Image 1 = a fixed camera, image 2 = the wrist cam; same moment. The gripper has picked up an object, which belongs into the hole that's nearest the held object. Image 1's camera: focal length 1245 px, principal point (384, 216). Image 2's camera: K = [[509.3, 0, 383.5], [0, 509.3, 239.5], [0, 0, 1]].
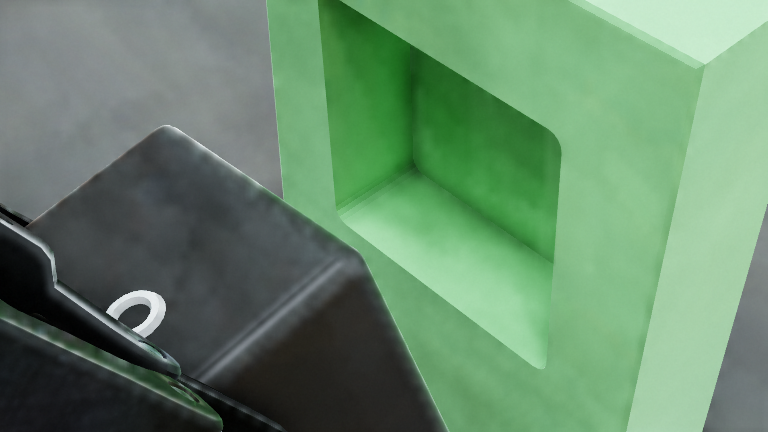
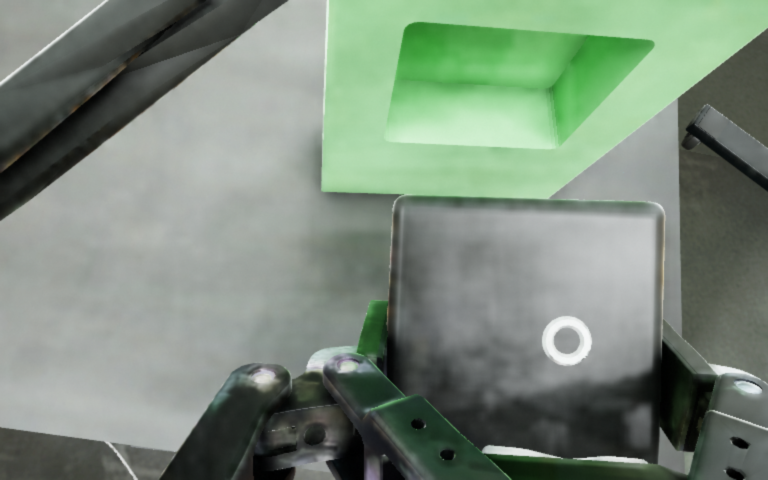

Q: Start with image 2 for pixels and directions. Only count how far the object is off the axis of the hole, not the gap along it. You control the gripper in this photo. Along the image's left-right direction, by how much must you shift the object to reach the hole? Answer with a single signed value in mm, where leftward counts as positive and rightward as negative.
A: +1.1 mm

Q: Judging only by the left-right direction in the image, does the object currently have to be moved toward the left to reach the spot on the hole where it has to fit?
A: Yes

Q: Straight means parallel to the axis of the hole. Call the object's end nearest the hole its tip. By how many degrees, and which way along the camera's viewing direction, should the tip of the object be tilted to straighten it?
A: 11° away from the camera

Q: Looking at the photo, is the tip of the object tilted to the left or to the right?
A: To the right.

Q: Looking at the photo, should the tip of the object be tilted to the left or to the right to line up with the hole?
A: To the left.

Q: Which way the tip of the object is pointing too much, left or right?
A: It points too much to the right.

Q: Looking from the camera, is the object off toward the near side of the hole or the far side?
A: Far side

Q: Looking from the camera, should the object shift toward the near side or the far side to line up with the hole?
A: Near side

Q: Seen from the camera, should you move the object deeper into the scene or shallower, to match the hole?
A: Shallower
